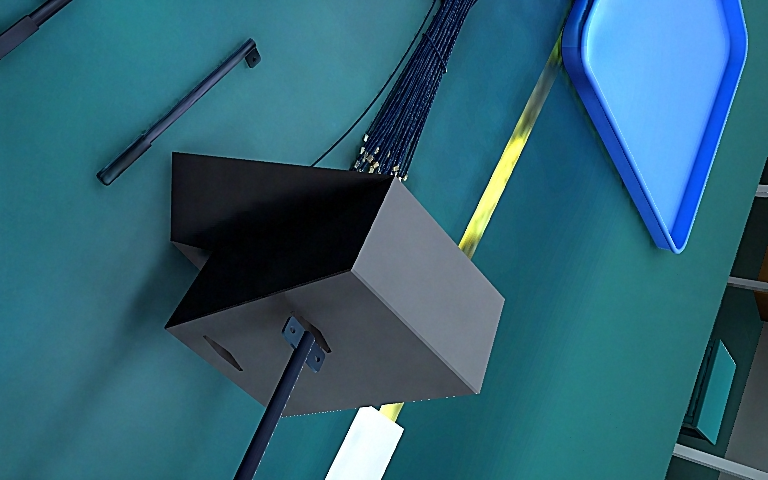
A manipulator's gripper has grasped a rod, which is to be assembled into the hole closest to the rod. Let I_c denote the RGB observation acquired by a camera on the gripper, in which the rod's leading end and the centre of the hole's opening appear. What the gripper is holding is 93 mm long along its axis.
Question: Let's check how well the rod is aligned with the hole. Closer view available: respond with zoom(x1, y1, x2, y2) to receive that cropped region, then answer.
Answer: zoom(130, 140, 470, 480)
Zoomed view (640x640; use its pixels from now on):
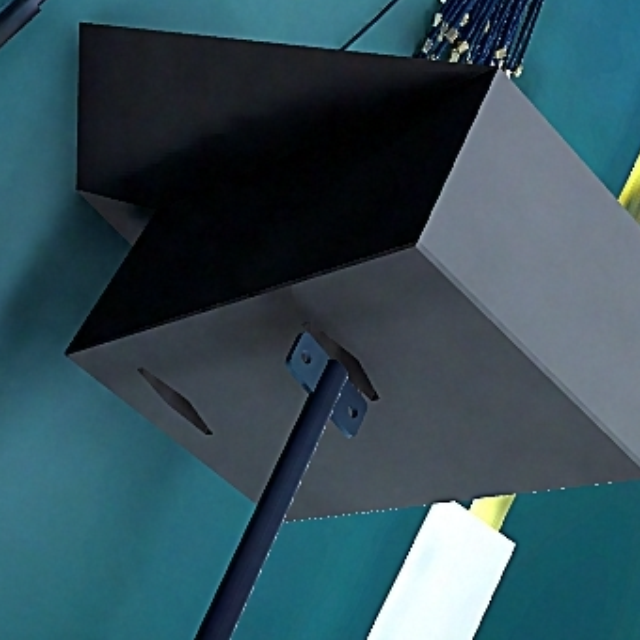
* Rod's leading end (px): (336, 367)
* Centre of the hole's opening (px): (343, 361)
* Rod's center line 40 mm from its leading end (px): (238, 581)
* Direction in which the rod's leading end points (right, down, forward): [0.26, -0.63, 0.73]
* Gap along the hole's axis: 0.0054 m
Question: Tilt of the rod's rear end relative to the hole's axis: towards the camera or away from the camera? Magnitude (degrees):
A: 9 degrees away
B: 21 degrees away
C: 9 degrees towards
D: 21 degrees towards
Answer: C
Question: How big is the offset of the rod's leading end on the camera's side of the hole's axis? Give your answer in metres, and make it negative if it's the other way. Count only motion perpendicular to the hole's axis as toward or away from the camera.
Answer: 0.0072
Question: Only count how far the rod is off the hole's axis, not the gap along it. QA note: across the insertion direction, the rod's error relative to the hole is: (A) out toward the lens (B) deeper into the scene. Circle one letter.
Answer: A
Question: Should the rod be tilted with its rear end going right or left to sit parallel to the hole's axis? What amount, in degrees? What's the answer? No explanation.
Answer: Left, 1 degree
